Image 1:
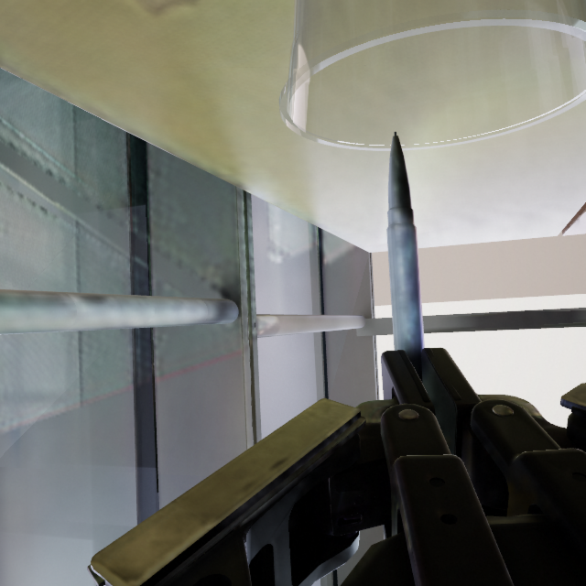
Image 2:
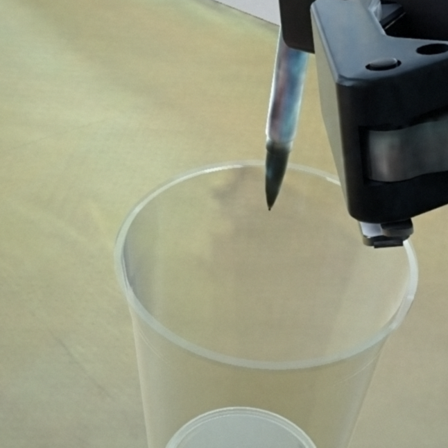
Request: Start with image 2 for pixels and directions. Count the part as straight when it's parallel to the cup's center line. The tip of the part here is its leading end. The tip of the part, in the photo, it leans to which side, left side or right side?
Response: left

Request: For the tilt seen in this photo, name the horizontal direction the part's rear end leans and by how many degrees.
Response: Right, 2°

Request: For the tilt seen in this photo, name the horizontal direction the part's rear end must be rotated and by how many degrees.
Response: Left, 2°

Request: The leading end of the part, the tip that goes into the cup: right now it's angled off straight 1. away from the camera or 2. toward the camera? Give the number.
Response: 1

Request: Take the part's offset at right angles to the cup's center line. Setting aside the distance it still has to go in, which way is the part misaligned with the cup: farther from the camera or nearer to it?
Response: Farther
